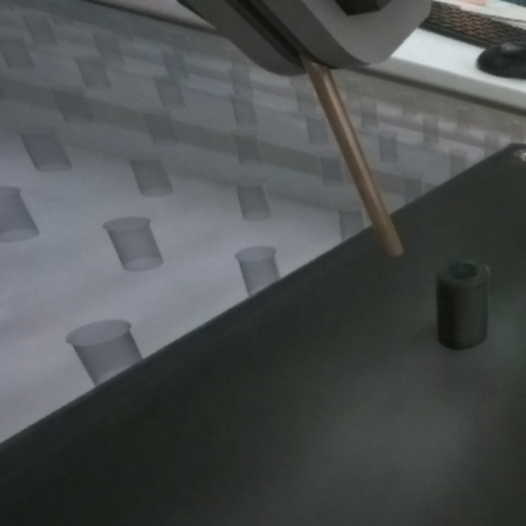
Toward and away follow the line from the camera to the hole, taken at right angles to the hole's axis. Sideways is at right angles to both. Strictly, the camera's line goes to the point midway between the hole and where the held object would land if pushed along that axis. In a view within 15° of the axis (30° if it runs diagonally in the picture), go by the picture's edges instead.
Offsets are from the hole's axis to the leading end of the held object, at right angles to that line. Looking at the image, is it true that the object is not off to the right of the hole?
Yes
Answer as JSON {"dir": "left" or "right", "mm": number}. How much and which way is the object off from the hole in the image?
{"dir": "left", "mm": 9.3}
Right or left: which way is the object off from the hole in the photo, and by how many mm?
Left, 9.3 mm
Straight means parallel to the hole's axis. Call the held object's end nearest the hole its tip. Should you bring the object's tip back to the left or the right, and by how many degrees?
The left, 15.0°
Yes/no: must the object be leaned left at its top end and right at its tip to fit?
no
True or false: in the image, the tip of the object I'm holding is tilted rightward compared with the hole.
True
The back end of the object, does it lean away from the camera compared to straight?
Yes
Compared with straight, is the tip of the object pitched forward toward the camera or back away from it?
The tip is pitched forward toward the camera.
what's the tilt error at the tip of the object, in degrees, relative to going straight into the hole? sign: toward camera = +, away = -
+16.8°
